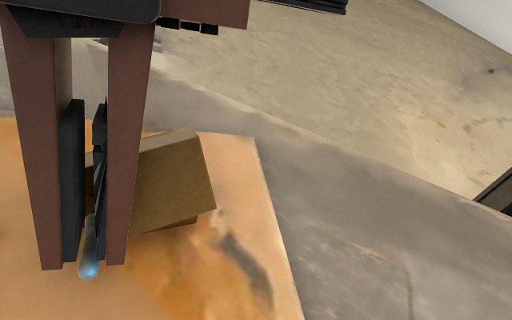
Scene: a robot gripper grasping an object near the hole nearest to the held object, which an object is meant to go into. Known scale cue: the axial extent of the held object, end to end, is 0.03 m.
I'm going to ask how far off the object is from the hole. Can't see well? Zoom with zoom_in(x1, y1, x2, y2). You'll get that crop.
zoom_in(30, 170, 130, 270)
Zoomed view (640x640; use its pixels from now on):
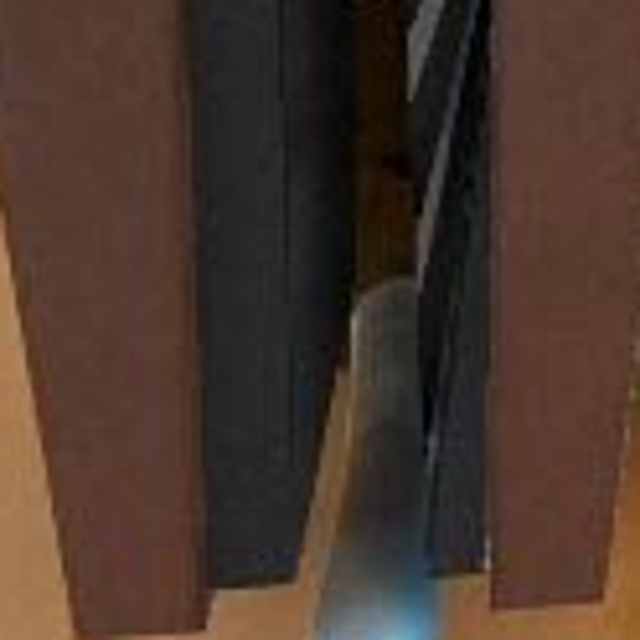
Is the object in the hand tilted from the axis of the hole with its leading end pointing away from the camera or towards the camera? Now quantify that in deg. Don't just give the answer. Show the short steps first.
Leading end at [405, 305]
20 mm back along its center line: [383, 524]
If it were straight, that would be at [371, 494]
The difference has a component of 29.7 px away from the camera
At about 21.16 px/mm, that's 29.7 / 21.16 = 1.4 mm
Its tail end leans asin(1.4 / 20) = 4° that way, so its leading end points towards the camera
Answer: Towards, 4°
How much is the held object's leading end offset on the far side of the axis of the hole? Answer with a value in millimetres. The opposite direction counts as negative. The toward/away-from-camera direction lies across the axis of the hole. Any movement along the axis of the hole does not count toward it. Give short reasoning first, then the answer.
Leading end at [405, 305], hole at [409, 204]
Gap along the axis ≈ 1.1 mm
Pushed straight in, it lands at [407, 296]
Its miss has a component of 92.9 px away from the camera
Scale that way ≈ 18.28 px/mm
Offset = 92.9 / 18.28 = 5.1 mm
Answer: +5.1
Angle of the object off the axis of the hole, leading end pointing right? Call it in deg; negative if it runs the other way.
-2
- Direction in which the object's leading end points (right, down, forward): [-0.35, -0.34, 0.87]
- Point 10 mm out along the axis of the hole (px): [394, 282]
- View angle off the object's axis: 28°
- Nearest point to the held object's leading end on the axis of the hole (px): [408, 211]
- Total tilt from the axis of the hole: 4°
